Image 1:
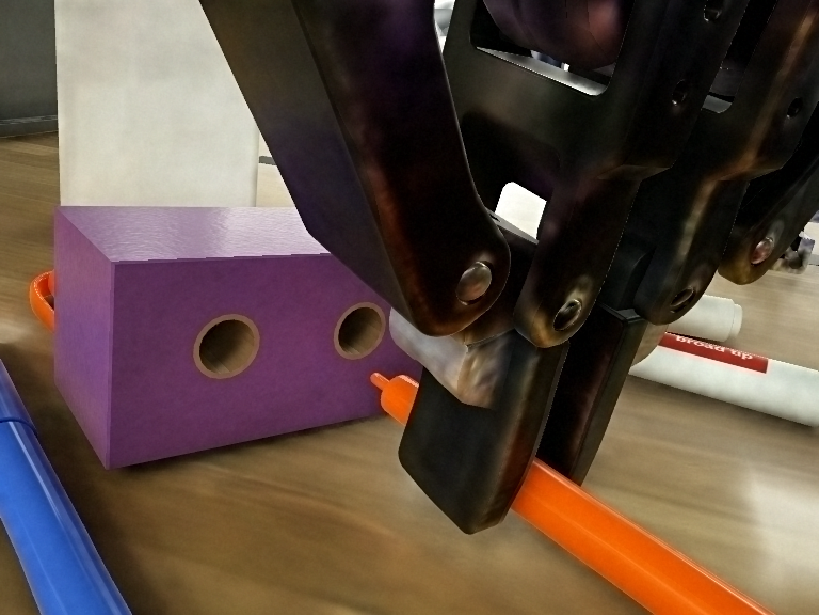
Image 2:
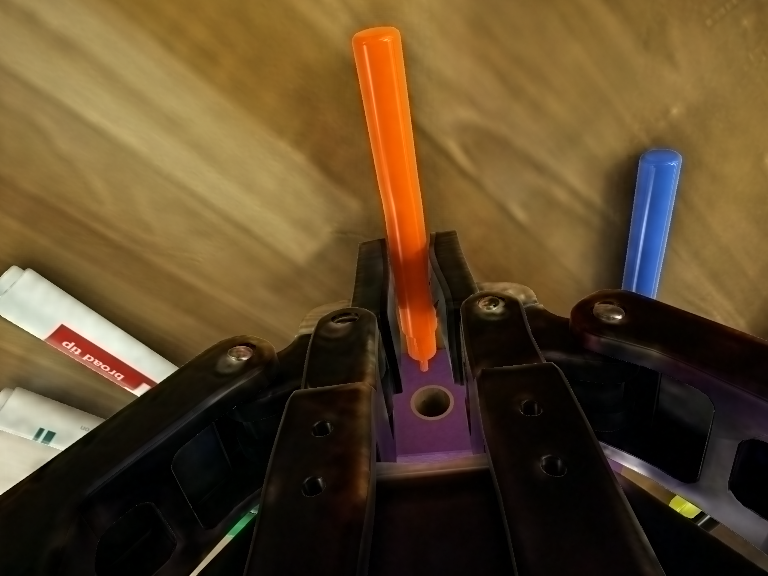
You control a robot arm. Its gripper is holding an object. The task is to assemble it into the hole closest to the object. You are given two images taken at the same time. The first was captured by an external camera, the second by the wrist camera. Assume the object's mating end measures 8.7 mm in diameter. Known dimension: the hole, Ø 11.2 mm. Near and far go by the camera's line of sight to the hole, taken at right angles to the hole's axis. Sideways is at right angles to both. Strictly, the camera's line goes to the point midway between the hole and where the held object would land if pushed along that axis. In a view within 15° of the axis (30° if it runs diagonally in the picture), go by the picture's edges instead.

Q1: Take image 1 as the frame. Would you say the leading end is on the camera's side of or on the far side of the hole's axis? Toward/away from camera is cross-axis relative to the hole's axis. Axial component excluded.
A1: far side
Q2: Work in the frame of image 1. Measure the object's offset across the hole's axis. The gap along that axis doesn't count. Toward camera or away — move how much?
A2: 6.0 mm toward the camera.
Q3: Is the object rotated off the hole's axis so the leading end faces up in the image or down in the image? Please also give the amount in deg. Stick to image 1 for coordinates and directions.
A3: 0.7 degrees down
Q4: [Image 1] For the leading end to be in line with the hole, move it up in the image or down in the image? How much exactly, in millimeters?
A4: 6.4 mm up
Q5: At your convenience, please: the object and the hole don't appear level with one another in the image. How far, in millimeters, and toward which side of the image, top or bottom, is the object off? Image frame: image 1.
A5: Toward the bottom, 6.4 mm
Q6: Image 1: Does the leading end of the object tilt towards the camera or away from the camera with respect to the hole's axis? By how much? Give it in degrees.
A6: 0.8 degrees away
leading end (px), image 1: x=372, y=376
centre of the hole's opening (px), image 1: x=360, y=331
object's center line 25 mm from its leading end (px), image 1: x=445, y=427
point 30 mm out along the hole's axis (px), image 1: x=448, y=389
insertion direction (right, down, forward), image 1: [-0.60, -0.34, 0.72]
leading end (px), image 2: x=424, y=370
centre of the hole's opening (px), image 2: x=432, y=402
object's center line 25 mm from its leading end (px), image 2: x=416, y=313
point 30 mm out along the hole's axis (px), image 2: x=421, y=333
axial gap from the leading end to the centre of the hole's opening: 5.1 mm
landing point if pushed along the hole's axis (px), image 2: x=426, y=380
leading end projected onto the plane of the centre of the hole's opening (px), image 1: x=360, y=366
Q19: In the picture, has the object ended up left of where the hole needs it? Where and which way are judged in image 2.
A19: Yes
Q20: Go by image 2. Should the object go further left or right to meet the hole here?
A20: right
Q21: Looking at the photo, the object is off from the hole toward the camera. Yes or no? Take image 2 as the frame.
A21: No
